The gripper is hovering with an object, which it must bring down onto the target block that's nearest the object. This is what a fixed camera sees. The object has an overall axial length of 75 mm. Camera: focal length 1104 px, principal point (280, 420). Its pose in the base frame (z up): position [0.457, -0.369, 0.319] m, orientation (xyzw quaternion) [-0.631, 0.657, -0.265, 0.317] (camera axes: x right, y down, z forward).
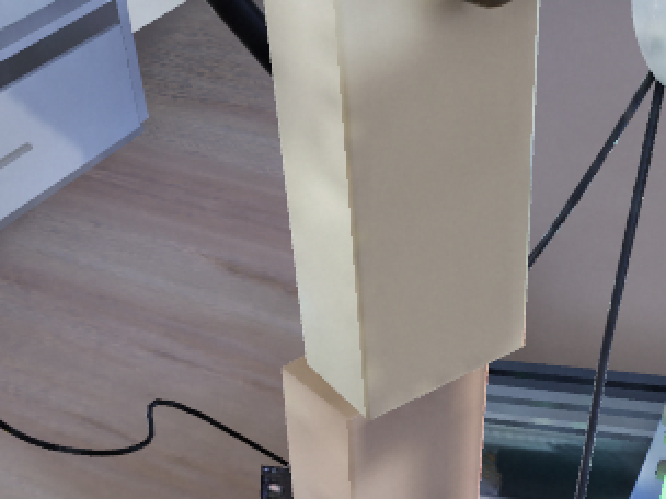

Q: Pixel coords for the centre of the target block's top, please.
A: (385, 352)

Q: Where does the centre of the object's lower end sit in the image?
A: (414, 356)

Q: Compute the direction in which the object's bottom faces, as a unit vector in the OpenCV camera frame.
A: [0.10, 0.75, 0.65]

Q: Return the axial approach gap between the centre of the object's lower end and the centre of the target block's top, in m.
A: 0.0021

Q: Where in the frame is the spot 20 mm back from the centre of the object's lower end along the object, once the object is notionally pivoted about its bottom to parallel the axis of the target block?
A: (414, 224)

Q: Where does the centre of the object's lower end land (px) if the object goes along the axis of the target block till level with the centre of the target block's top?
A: (414, 368)

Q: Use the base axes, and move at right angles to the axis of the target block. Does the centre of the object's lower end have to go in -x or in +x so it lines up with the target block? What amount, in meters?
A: 0.0038 m +x

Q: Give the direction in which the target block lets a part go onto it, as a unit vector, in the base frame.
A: [0.00, 0.00, -1.00]

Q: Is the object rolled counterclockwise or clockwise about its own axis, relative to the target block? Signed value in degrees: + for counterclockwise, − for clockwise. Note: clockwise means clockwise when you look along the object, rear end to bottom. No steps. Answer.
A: -6

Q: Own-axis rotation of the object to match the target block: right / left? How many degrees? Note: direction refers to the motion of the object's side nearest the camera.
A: 6 degrees right

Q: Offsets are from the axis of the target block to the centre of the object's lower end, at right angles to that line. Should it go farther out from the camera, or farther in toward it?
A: Farther out from the camera, 3.6 mm.

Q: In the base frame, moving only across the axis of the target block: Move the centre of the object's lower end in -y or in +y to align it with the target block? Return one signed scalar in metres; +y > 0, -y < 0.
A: 0.0036

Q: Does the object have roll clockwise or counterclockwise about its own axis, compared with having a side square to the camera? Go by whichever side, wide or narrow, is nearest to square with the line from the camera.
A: counterclockwise

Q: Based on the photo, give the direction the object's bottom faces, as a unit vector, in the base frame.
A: [-0.01, -0.02, -1.00]

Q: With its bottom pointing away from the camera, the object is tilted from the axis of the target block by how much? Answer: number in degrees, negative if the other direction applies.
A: -1

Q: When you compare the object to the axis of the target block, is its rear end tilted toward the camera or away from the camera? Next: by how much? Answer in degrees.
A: 1 degree away
